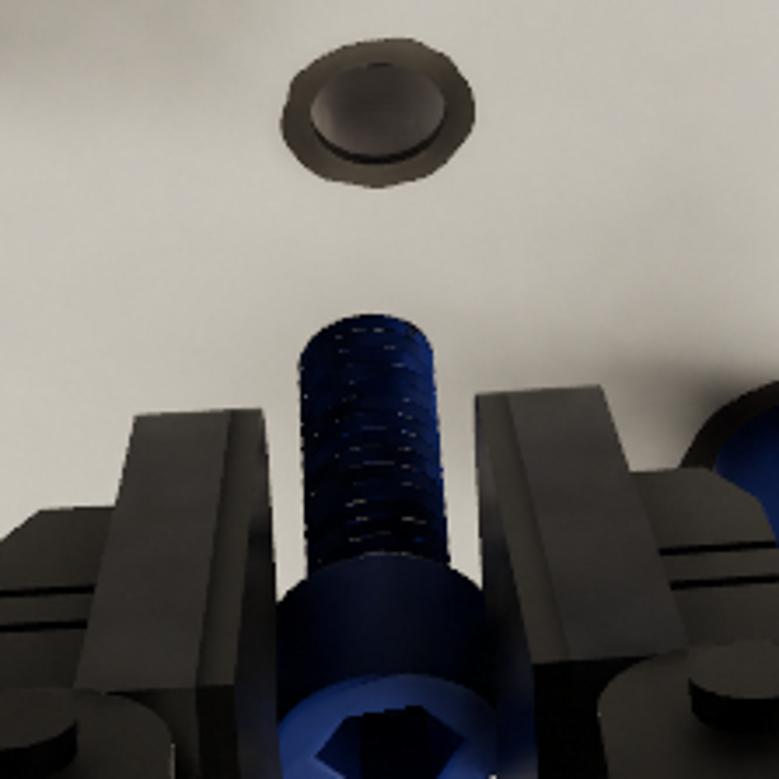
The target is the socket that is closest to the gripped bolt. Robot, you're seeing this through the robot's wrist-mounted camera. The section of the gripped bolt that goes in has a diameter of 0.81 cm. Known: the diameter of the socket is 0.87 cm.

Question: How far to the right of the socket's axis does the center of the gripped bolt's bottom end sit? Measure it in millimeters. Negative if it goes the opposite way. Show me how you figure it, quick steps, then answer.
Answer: Leading end at (365, 356), socket at (378, 115)
Gap along the axis ≈ 19.9 mm
Pushed straight in, it lands at (351, 135)
Its miss has a component of 28.4 px to the left
Scale that way ≈ 15.31 px/mm
Offset = 28.4 / 15.31 = 1.9 mm
So: -1.9
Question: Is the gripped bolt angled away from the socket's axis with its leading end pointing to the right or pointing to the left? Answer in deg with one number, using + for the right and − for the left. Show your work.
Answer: Leading end at (365, 356)
20 mm back along its center line: (381, 622)
If it were straight, that would be at (382, 623)
The difference has a component of 0.4 px to the left
At about 18.31 px/mm, that's 0.4 / 18.31 = 0.0 mm
Its back end leans asin(0.0 / 20) = 0° that way
So: 0
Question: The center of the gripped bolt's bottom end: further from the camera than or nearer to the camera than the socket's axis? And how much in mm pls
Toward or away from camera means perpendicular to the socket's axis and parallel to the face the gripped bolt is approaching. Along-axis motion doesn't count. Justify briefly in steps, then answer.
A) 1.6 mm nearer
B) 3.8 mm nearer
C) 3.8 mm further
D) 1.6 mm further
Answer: Leading end at (365, 356), socket at (378, 115)
Gap along the axis ≈ 19.9 mm
Pushed straight in, it lands at (351, 135)
Its miss has a component of 18.0 px further from the camera
Scale that way ≈ 11.45 px/mm
Offset = 18.0 / 11.45 = 1.6 mm
So: D
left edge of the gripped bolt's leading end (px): (297, 361)
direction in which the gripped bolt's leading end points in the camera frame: [-0.06, -0.62, 0.78]
